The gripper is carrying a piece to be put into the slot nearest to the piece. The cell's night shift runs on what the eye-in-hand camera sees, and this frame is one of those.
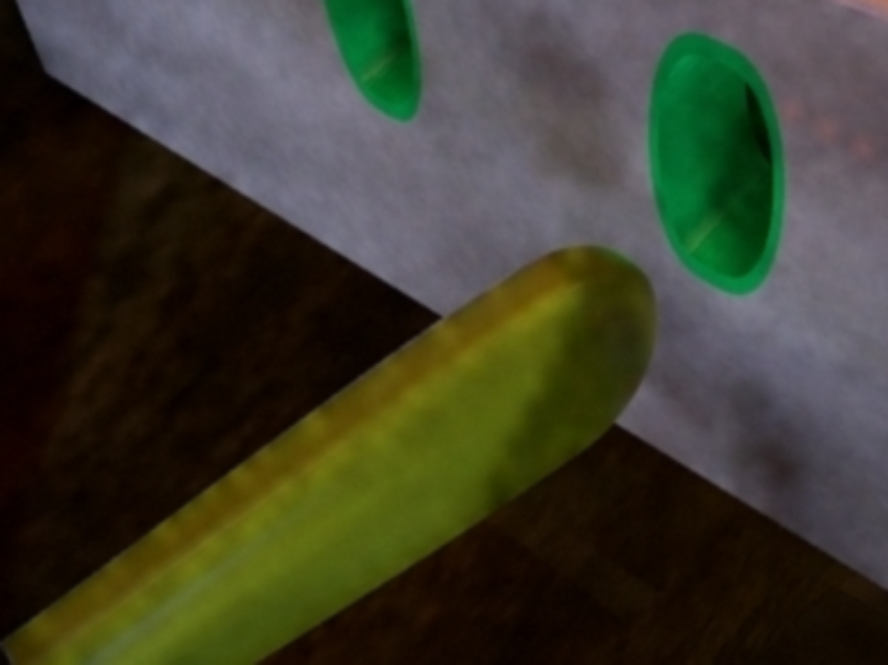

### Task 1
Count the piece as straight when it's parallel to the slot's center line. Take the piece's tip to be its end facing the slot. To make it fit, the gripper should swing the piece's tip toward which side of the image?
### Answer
Left

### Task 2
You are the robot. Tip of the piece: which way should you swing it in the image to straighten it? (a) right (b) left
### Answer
b

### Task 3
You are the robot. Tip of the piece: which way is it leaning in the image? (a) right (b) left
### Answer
a

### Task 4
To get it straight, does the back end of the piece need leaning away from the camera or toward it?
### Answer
Toward the camera

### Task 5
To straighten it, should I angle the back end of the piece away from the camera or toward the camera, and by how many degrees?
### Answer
Toward the camera, 8 degrees

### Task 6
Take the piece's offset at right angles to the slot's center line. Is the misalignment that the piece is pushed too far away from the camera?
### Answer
Yes

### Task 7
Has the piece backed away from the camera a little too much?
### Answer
Yes

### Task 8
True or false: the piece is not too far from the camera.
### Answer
False
